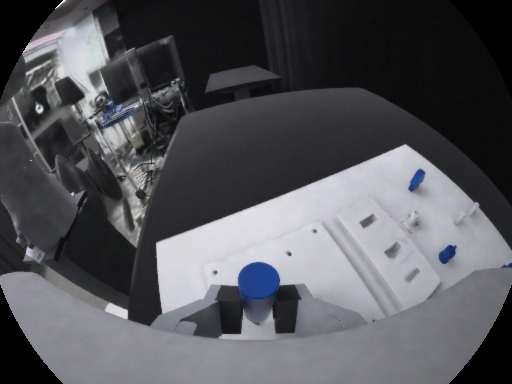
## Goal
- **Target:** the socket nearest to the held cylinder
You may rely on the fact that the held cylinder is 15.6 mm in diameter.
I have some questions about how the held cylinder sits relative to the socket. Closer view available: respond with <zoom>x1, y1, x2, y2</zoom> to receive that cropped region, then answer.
<zoom>200, 250, 300, 350</zoom>
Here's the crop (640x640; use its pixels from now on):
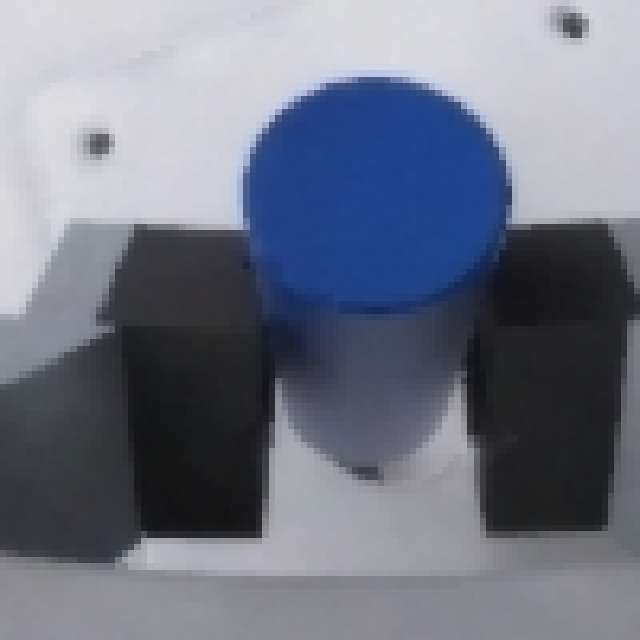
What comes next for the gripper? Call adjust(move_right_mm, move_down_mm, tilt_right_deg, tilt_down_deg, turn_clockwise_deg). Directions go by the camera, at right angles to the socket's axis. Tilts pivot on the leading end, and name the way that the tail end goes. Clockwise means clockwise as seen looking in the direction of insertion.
adjust(0.0, -0.5, -9, 5, 0)
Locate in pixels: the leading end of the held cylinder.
(365, 388)
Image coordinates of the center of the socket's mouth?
(393, 413)
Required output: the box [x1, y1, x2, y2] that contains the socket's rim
[317, 342, 470, 484]
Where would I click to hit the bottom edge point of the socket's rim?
(394, 485)
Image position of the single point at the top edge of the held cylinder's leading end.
(365, 313)
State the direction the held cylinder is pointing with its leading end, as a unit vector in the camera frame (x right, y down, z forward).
[-0.01, 0.77, 0.64]
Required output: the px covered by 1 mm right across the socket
9.2
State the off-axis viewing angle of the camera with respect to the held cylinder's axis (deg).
14
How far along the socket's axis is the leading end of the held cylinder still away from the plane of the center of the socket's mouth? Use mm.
Hard to tell from nearly end-on: roughly 9 to 24 mm. A side view would settle it.
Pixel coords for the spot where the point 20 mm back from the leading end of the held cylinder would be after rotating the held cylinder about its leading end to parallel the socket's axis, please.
(329, 351)
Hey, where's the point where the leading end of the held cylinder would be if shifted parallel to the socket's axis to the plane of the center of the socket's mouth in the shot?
(393, 417)
